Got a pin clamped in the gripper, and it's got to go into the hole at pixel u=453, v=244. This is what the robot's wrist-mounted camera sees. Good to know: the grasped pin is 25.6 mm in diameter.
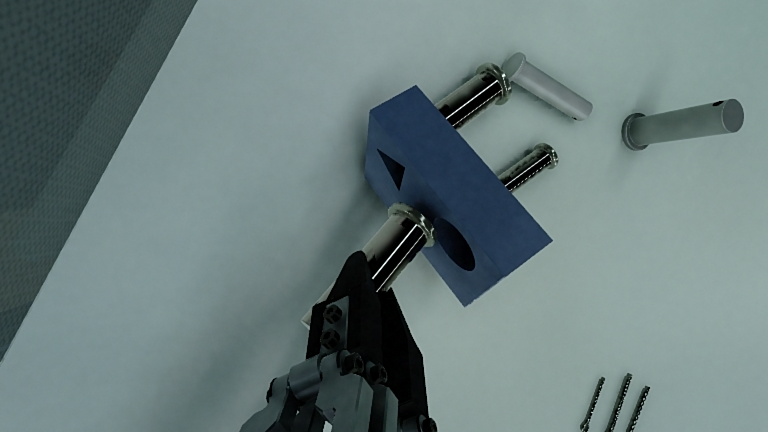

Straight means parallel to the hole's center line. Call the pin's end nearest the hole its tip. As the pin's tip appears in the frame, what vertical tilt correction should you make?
Tip tilted down
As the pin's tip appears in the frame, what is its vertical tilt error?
Tip tilted up
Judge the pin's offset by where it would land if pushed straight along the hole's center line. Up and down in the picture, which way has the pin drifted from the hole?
Up
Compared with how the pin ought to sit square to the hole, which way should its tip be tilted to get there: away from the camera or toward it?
Toward it
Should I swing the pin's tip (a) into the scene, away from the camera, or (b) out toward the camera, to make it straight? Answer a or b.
b
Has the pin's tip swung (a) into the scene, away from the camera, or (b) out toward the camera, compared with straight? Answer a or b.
a
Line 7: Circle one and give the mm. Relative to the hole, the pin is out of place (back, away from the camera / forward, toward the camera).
Back, away from the camera, 8.4 mm
